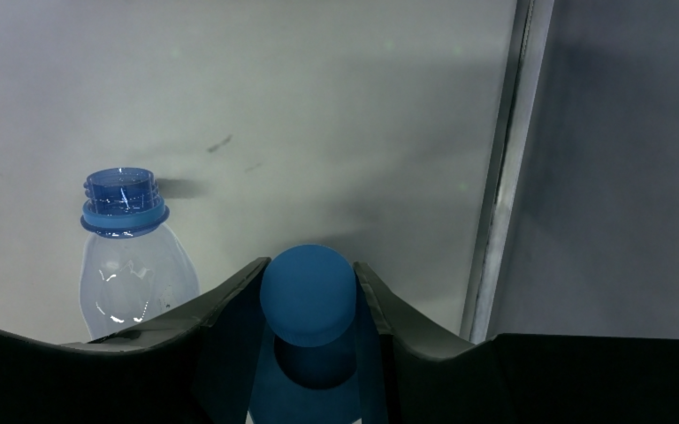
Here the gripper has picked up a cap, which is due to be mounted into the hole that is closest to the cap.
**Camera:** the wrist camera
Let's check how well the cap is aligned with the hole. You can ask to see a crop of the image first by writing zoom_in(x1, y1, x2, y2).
zoom_in(210, 194, 440, 424)
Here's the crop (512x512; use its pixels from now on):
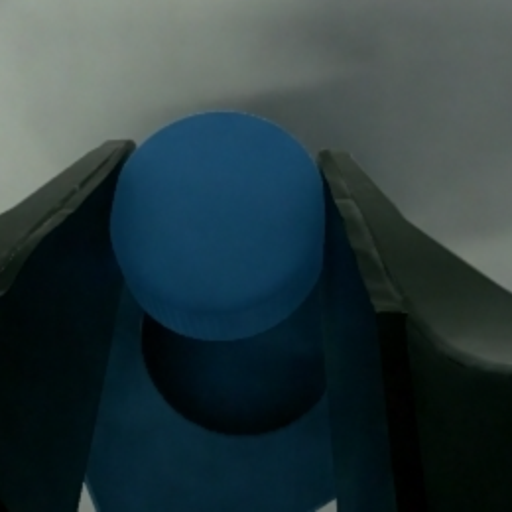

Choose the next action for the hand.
Swing the cap's tail end 8° right, pivoting on its leading end. Shift the cap 6.4 mm right and 5.4 mm toward the camera. Then guide it straight in.

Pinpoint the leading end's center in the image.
(223, 235)

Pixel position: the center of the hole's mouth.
(243, 324)

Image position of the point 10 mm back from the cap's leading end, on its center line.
(218, 209)

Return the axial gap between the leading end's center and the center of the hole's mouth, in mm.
26.6

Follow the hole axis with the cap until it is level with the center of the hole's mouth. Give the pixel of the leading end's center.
(215, 287)
